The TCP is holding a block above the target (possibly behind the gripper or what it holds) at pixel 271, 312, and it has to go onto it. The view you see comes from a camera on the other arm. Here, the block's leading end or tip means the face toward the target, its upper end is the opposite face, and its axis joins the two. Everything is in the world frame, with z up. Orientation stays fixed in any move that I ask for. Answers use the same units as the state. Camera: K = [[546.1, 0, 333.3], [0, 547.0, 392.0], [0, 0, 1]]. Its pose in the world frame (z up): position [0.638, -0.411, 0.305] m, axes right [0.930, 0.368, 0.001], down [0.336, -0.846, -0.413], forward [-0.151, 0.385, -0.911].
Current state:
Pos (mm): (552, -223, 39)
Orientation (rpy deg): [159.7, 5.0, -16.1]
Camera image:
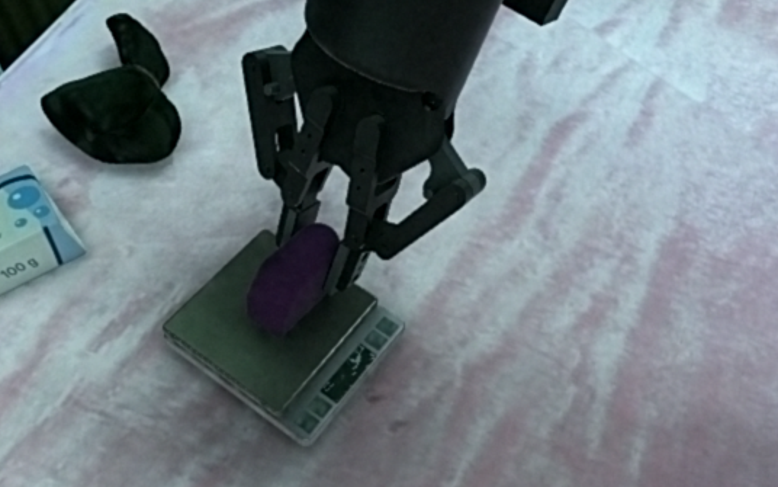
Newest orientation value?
[159.7, 5.0, -16.1]
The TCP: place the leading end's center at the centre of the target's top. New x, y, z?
(541, -236, 31)
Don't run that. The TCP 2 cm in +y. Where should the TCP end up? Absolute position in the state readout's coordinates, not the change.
(552, -203, 39)
